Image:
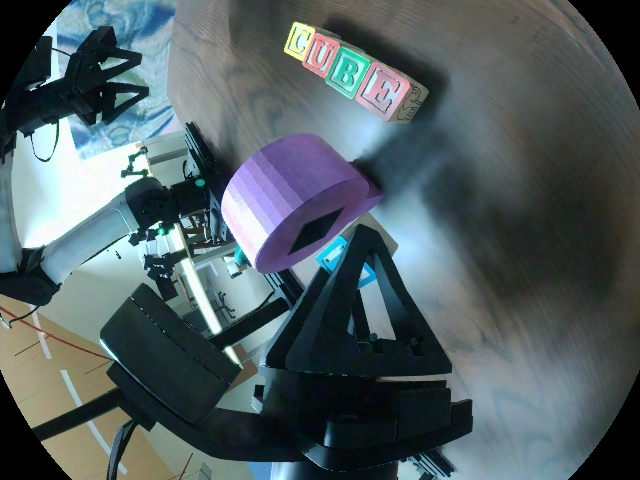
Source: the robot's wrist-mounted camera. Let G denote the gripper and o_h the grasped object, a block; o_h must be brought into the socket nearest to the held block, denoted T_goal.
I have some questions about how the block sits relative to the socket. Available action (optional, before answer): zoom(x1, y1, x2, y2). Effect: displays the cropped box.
zoom(250, 130, 400, 280)
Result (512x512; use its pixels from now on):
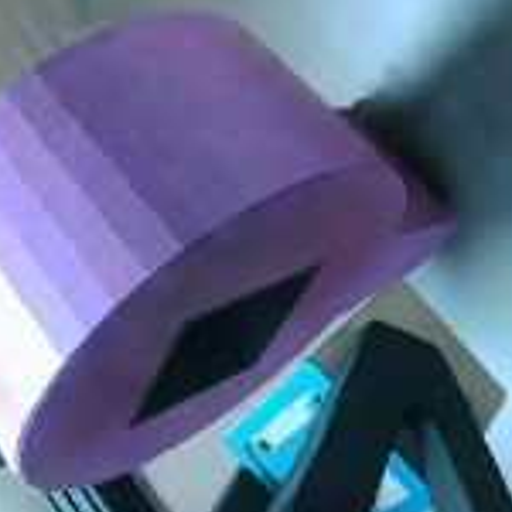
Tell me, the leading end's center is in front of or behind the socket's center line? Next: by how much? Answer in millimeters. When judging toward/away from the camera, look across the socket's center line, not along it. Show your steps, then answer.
Leading end at [308, 356], socket at [224, 346]
Gap along the axis ≈ 12.5 mm
Pushed straight in, it lands at [264, 302]
Its miss has a component of 9.2 px toward the viewer
Scale that way ≈ 1.68 px/mm
Offset = 9.2 / 1.68 = 5.5 mm
So: in front, 5.5 mm
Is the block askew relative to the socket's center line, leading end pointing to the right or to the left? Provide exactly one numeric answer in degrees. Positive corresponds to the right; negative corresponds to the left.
-4
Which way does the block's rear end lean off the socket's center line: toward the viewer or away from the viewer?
away
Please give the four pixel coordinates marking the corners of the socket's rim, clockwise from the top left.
[187, 324], [316, 268], [253, 363], [135, 423]
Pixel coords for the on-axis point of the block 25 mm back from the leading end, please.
[406, 462]
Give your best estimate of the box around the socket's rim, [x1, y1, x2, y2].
[135, 268, 316, 423]
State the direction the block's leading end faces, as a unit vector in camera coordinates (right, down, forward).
[-0.68, -0.73, 0.05]
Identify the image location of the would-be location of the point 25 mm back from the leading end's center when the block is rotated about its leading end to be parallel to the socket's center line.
[401, 469]
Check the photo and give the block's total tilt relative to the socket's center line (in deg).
13°
